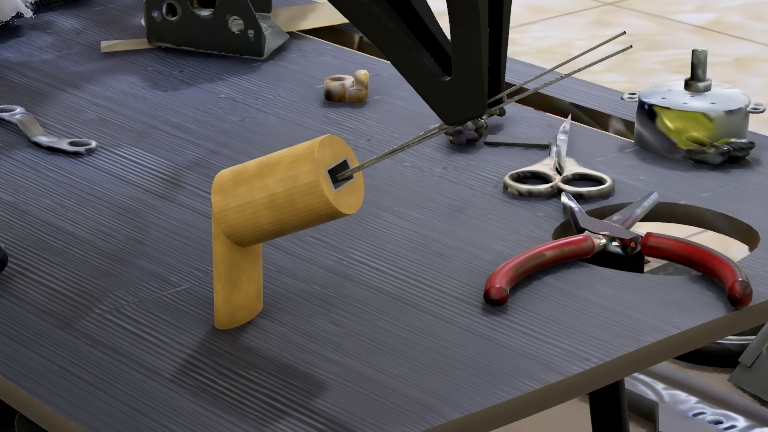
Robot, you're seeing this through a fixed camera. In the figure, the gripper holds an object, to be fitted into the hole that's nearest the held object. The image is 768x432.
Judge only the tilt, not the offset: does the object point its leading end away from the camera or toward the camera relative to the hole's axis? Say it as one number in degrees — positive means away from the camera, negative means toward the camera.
1
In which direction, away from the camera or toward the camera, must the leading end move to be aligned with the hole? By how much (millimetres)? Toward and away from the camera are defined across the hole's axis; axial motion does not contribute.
Away, 1 mm
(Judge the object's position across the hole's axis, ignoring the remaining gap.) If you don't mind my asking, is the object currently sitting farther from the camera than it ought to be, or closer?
closer
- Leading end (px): (340, 176)
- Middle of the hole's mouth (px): (340, 174)
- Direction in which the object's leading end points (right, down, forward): [-0.78, 0.36, 0.51]
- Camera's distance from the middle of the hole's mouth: 71.1 cm
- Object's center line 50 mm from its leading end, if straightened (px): (466, 135)
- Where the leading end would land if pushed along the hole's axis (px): (339, 177)
